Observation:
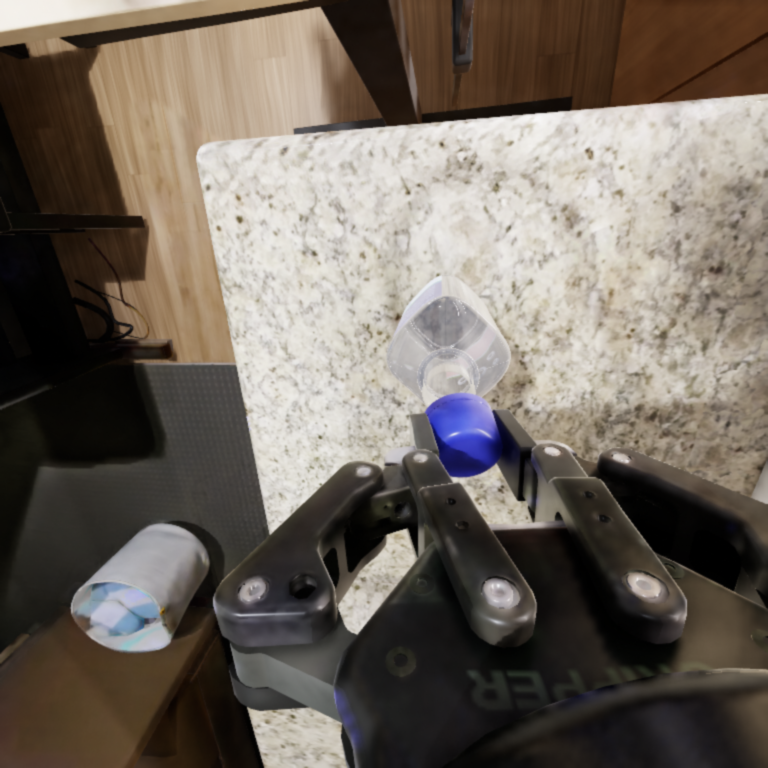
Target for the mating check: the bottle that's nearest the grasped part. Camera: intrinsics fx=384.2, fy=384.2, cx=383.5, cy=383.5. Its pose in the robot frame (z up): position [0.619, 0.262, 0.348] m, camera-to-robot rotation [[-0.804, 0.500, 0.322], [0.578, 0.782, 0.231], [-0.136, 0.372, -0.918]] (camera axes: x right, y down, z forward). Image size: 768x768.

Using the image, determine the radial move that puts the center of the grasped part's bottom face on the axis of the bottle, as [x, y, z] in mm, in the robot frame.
[0.1, -6.0, 0.0]

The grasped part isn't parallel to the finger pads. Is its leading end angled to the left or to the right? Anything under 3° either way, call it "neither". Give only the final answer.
neither

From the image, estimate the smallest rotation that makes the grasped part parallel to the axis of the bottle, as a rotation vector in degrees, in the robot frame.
[20, -3, 0]

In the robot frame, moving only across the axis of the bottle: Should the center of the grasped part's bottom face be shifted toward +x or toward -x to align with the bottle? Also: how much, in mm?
+x, 0.1 mm

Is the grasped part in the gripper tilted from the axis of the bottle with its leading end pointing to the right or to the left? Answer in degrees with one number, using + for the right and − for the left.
-7.0

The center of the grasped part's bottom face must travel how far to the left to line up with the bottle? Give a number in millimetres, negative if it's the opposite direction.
3.0

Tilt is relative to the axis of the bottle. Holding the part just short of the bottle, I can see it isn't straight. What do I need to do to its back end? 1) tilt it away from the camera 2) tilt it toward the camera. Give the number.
2

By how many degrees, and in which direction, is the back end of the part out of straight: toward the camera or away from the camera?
18.7°, away from the camera

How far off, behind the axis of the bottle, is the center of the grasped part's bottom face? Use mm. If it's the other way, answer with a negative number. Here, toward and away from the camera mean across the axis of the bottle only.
5.2

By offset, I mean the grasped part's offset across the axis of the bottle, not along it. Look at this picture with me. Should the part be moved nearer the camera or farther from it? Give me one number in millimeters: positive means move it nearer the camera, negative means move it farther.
+5.2 mm
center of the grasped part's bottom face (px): (456, 418)
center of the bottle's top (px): (448, 393)
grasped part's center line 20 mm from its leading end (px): (465, 453)
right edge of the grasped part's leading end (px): (491, 413)
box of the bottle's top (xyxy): [422, 368, 475, 417]
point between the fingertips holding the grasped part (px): (457, 430)
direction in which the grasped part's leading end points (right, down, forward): [-0.03, -0.64, 0.77]
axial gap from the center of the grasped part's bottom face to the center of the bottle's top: 16.7 mm
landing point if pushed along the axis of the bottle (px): (455, 402)
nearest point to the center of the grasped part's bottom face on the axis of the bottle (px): (449, 408)
